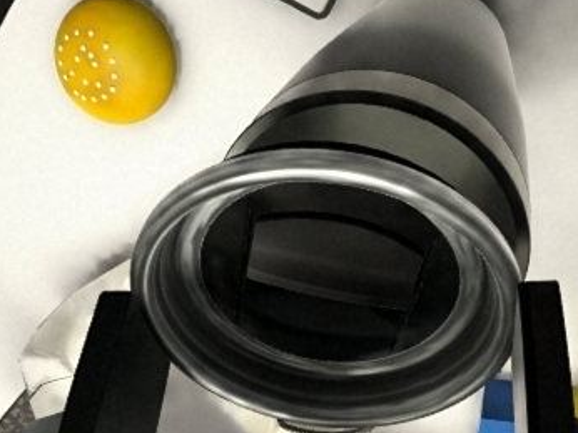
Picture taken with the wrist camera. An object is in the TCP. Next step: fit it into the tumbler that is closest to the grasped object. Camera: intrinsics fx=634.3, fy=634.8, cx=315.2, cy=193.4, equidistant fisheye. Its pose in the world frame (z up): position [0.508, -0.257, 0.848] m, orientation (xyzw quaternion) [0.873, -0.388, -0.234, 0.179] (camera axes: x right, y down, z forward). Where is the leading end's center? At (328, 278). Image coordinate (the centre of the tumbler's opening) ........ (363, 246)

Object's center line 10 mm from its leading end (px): (322, 318)
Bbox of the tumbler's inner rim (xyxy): [223, 103, 516, 355]
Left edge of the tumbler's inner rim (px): (224, 190)
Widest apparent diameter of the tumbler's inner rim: 299 px
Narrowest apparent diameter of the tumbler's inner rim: 244 px
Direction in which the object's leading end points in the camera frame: [0.12, -0.62, 0.77]
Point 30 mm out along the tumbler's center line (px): (328, 340)
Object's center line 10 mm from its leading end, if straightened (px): (314, 312)
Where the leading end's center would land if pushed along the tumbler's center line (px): (350, 226)
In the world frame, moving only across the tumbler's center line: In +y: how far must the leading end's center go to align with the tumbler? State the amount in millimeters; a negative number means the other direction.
-5.2
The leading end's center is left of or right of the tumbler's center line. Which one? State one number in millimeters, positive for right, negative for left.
-4.2
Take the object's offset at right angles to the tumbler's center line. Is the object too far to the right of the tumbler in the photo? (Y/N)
N
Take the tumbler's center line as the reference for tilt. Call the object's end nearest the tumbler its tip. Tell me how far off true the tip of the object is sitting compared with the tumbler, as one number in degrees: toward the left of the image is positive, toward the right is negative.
10°
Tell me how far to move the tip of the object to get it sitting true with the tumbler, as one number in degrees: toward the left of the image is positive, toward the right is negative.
-10°
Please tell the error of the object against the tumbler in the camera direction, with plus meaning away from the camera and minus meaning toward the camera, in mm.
-3.6 mm
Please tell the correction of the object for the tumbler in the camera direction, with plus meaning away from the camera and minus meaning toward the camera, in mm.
+3.6 mm
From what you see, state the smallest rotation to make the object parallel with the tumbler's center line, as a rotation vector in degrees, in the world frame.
[-12, 1, 0]
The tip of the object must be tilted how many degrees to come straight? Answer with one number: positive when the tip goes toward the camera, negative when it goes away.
-6°
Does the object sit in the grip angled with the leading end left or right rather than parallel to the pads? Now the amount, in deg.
0 degrees
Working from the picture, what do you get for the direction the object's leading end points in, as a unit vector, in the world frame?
[0.02, 0.20, -0.98]
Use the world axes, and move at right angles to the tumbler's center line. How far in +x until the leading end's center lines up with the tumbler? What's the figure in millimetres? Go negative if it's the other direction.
-1.7
